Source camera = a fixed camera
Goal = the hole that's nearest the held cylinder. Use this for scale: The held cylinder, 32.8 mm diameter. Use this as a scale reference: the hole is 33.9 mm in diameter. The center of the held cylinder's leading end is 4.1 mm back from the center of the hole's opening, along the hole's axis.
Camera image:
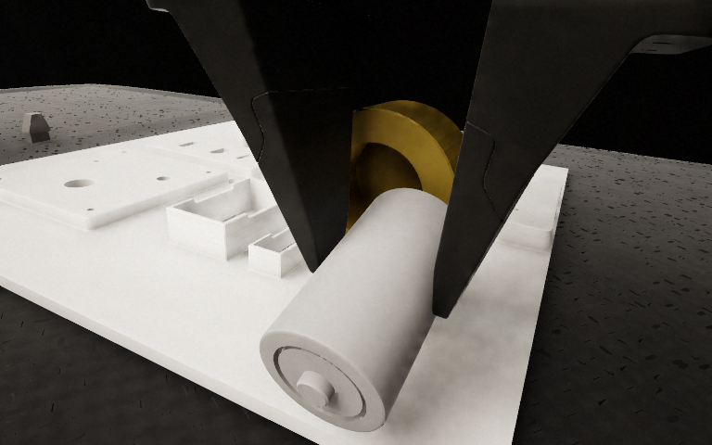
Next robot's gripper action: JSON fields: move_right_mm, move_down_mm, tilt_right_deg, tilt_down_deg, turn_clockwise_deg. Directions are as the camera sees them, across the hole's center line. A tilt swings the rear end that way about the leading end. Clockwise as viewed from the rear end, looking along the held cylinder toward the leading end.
{"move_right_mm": -16.6, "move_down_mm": -8.7, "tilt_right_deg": 2, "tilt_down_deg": -16, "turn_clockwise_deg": 0}
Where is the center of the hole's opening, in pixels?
(373, 194)
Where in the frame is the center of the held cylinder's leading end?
(416, 231)
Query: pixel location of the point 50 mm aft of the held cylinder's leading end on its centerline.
(337, 355)
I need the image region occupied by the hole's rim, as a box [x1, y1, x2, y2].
[328, 142, 422, 242]
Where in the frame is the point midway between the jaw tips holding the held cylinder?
(373, 288)
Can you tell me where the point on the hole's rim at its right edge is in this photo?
(423, 201)
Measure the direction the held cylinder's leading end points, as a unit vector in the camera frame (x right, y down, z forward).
[0.47, -0.56, 0.68]
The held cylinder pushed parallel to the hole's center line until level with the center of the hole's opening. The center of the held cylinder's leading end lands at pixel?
(420, 227)
